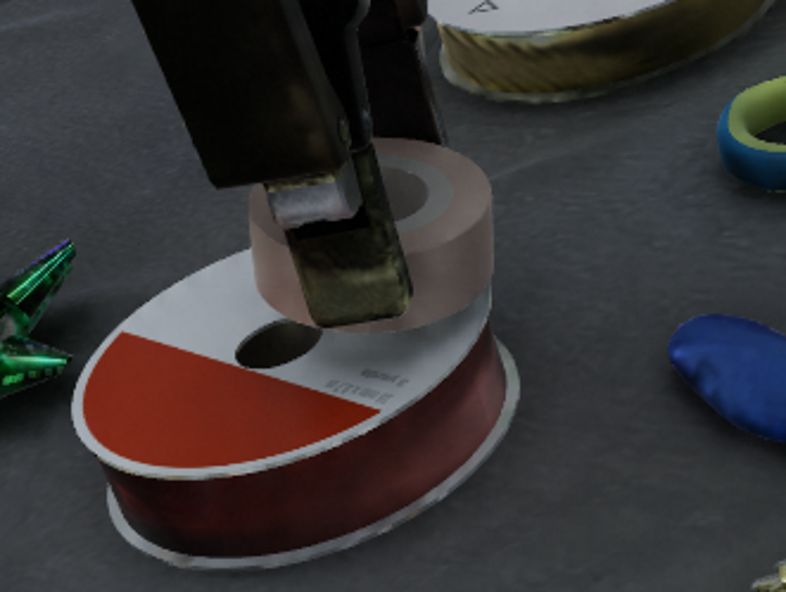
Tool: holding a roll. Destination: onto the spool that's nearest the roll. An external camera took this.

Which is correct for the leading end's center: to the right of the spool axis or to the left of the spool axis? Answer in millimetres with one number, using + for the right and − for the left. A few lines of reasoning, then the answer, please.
Leading end at x=374, y=270, spool at x=278, y=341
Gap along the axis ≈ 9.4 mm
Pushed straight on, it lands at x=386, y=306
Its miss has a component of 113.6 px to the right
Scale that way ≈ 4.46 px/mm
Offset = 113.6 / 4.46 = 25.5 mm
Final answer: 25.5
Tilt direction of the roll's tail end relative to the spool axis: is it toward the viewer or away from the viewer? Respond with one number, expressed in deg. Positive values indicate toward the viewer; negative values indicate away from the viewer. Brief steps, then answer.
Leading end at x=374, y=270
10 mm back along its center line: x=371, y=231
If it were straight, that would be at x=360, y=232
The difference has a component of 1.9 px toward the viewer
At about 2.03 px/mm, that's 1.9 / 2.03 = 0.9 mm
Its tail end leans asin(0.9 / 10) = 5° that way, so its leading end points away from the viewer
Final answer: 5
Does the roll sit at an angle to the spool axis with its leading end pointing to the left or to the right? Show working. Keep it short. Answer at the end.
Leading end at x=374, y=270
10 mm back along its center line: x=371, y=231
If it were straight, that would be at x=360, y=232
The difference has a component of 10.5 px to the right
At about 4.55 px/mm, that's 10.5 / 4.55 = 2.3 mm
Its tail end leans asin(2.3 / 10) = 13° that way, so its leading end points to the left
Final answer: Left
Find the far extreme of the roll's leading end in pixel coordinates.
x=353, y=212
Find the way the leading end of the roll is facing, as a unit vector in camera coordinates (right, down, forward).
[0.06, 0.82, 0.58]
